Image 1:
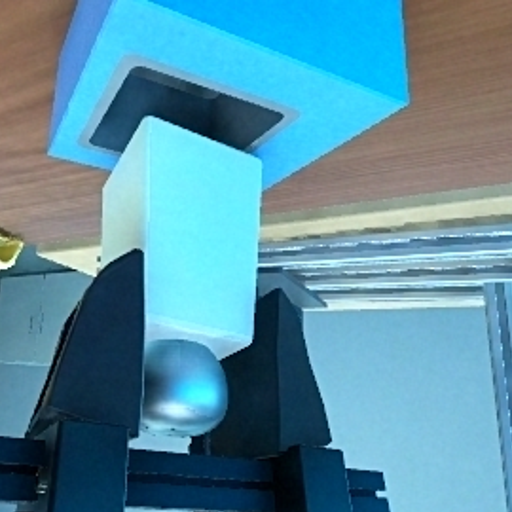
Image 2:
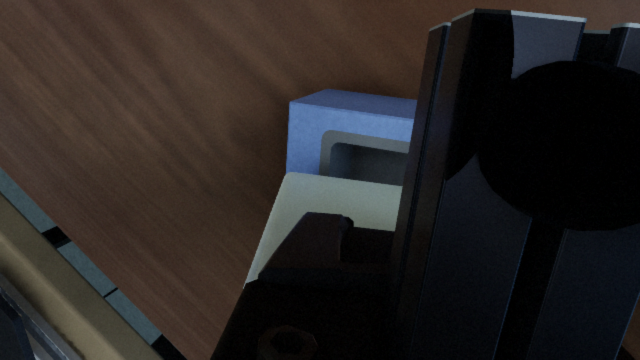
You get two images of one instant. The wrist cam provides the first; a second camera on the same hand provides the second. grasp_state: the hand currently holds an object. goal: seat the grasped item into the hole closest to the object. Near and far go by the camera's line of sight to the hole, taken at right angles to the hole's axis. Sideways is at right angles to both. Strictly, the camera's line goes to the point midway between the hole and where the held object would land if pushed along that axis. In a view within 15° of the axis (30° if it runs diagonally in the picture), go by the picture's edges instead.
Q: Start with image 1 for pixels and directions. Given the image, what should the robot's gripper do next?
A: Swing the object's rear end 14.8° to the far side, pivoting on its leading end. Move the object 14.4 mm to the near side. Then guide it straight in.
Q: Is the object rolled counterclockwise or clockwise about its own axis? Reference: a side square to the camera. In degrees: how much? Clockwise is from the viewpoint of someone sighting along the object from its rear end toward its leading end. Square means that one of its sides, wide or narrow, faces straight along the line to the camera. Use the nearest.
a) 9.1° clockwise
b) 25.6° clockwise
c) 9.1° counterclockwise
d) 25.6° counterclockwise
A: b
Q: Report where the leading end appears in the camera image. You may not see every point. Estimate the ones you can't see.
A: (178, 173)
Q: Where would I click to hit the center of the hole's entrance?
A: (180, 130)
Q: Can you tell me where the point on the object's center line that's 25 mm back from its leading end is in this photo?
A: (176, 245)
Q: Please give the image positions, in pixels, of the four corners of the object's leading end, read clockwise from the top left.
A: (145, 110), (264, 158), (203, 220), (101, 187)
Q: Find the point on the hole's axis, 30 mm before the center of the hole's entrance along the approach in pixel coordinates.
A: (174, 235)
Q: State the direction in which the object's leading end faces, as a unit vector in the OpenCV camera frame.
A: [0.05, -0.88, 0.48]
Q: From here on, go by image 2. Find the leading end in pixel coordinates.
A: (339, 239)
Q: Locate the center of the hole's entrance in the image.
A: (390, 221)
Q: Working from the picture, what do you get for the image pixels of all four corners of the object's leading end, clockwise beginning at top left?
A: (285, 169), (411, 186), (390, 304), (274, 287)
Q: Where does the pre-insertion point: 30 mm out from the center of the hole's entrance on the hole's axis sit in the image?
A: (368, 276)
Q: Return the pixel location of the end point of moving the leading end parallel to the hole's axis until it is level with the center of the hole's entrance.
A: (344, 230)
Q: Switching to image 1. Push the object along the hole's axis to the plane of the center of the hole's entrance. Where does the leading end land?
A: (179, 156)
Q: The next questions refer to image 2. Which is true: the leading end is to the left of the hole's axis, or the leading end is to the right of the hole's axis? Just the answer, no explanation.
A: Left
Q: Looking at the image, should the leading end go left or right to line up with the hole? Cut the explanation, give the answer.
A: Right
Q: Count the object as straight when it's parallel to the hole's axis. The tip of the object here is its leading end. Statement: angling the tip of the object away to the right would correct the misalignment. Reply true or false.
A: true
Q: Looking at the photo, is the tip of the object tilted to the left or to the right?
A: To the left.
